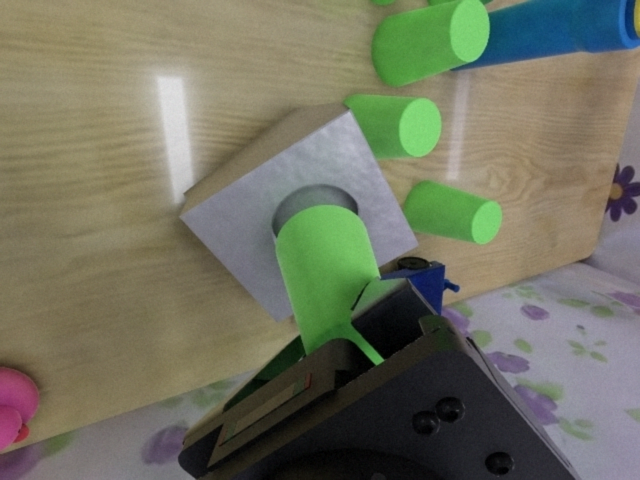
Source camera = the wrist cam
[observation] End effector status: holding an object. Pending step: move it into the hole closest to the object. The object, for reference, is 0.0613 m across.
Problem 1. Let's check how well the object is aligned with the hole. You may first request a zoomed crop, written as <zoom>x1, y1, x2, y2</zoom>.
<zoom>150, 80, 430, 360</zoom>
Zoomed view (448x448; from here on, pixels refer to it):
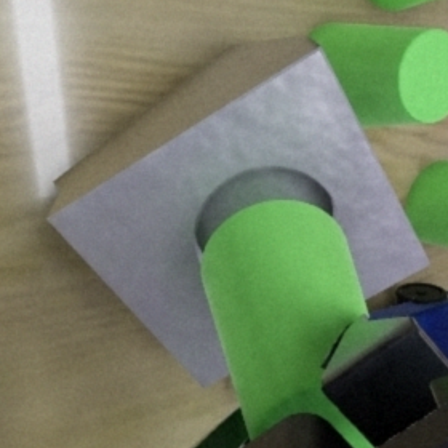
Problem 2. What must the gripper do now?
Tilt the object's rear end 5.2° toward the camera, pivoting on its leading end. Shift the object 3 mm toward the camera. Then push it straight in.
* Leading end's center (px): (275, 265)
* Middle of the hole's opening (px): (268, 236)
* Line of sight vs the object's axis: 36.7°
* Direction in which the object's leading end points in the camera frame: [-0.17, -0.56, 0.81]
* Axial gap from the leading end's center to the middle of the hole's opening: 21 mm
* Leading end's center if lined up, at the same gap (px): (274, 259)
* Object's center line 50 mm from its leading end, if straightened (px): (296, 341)
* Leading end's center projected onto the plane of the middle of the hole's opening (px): (269, 241)
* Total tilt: 5.3°
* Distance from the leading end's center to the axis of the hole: 3 mm
